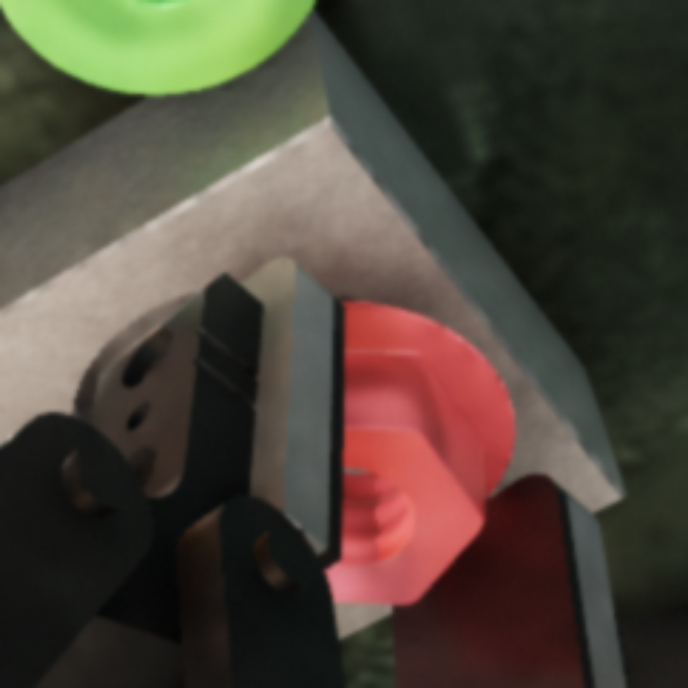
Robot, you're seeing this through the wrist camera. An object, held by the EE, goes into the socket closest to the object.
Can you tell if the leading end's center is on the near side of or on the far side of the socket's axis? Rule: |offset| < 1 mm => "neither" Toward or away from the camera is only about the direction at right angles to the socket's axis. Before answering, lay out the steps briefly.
Leading end at (350, 426), socket at (252, 424)
Gap along the axis ≈ 9.5 mm
Pushed straight in, it lands at (339, 366)
Its miss has a component of 45.2 px to the near side
Scale that way ≈ 6.99 px/mm
Offset = 45.2 / 6.99 = 6.5 mm
So: near side
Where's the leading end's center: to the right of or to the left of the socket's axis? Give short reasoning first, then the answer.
Leading end at (350, 426), socket at (252, 424)
Gap along the axis ≈ 9.5 mm
Pushed straight in, it lands at (339, 366)
Its miss has a component of 94.2 px right
Scale that way ≈ 9.35 px/mm
Offset = 94.2 / 9.35 = 10.1 mm
So: right
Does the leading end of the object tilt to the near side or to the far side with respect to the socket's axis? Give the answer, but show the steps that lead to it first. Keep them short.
If it were straight, the object would be seen about 43° from end-on
It's seen about 42° from end-on
Its rear end leans 43 - 42 = 1° to the near side, so its leading end points to the far side
So: far side
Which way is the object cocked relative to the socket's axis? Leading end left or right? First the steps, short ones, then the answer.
Leading end at (350, 426)
10 mm back along its center line: (347, 495)
If it were straight, that would be at (362, 496)
The difference has a component of 15.3 px left
At about 10.24 px/mm, that's 15.3 / 10.24 = 1.5 mm
Its rear end leans asin(1.5 / 10) = 9° that way, so its leading end points right
So: right
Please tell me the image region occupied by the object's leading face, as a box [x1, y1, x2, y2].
[188, 299, 514, 543]
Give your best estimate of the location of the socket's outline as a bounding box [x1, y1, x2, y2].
[72, 282, 432, 551]
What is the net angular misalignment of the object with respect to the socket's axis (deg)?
9
